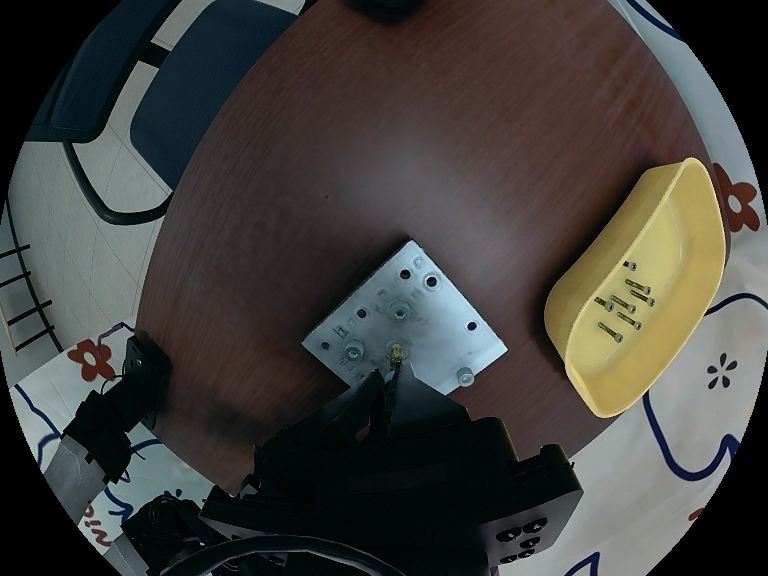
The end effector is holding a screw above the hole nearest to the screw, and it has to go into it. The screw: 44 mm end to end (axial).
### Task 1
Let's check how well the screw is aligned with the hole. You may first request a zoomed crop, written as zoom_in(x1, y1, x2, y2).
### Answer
zoom_in(350, 310, 450, 410)
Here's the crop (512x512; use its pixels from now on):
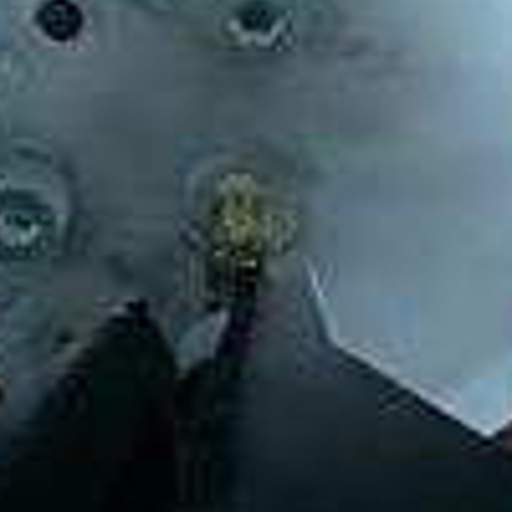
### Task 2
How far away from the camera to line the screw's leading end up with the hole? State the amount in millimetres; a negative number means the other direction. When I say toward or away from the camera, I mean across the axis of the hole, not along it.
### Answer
6.1
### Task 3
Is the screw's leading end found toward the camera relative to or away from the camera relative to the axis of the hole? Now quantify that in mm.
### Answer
6.1 mm toward
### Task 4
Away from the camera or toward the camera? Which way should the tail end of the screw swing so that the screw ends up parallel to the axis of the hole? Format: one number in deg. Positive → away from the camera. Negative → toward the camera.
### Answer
1
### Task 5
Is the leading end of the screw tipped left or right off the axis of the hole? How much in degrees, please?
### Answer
1° left
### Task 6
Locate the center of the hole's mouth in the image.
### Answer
[240, 198]
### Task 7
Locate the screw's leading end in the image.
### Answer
[239, 195]
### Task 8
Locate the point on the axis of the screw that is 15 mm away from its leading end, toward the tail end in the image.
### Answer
[238, 256]
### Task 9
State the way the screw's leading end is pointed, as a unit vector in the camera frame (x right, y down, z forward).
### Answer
[0.05, -0.30, 0.95]
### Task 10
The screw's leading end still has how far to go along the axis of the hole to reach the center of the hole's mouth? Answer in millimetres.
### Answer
9.4 mm
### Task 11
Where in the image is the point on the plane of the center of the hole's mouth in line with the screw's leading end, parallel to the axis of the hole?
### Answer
[241, 161]
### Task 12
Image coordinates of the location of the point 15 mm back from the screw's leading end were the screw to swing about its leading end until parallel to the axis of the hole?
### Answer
[236, 257]
